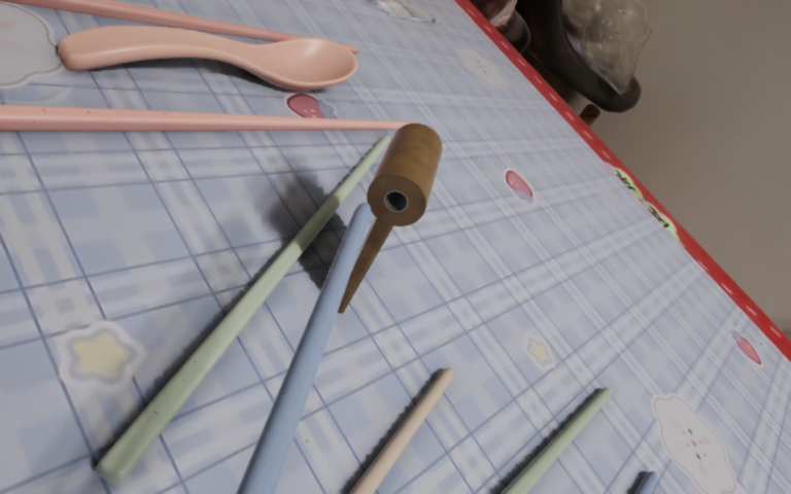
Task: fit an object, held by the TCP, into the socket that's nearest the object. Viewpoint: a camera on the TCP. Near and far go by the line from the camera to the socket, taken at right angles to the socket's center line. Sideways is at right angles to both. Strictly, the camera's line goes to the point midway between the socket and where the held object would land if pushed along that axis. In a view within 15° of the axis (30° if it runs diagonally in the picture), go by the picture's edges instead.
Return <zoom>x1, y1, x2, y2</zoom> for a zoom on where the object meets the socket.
<zoom>300, 140, 420, 260</zoom>
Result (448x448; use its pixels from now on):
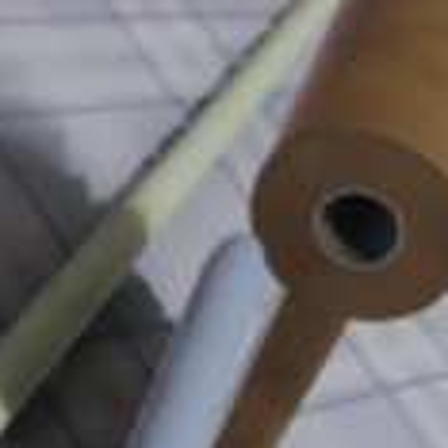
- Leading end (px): [246, 239]
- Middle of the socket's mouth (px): [358, 229]
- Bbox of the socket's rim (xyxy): [317, 193, 399, 264]
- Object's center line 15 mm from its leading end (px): [206, 343]
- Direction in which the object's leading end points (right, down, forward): [0.16, -0.60, 0.78]
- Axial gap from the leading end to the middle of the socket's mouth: 8 mm
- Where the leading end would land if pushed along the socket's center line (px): [270, 189]
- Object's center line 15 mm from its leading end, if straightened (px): [200, 340]
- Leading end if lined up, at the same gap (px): [338, 280]

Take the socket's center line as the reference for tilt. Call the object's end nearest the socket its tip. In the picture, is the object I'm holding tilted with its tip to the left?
Yes

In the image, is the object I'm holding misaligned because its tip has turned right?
No

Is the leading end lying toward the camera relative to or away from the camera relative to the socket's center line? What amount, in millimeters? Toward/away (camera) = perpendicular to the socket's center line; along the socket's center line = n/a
0 mm

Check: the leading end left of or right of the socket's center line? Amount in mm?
Left, 8 mm

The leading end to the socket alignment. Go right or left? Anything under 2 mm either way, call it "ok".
Right
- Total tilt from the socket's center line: 2°
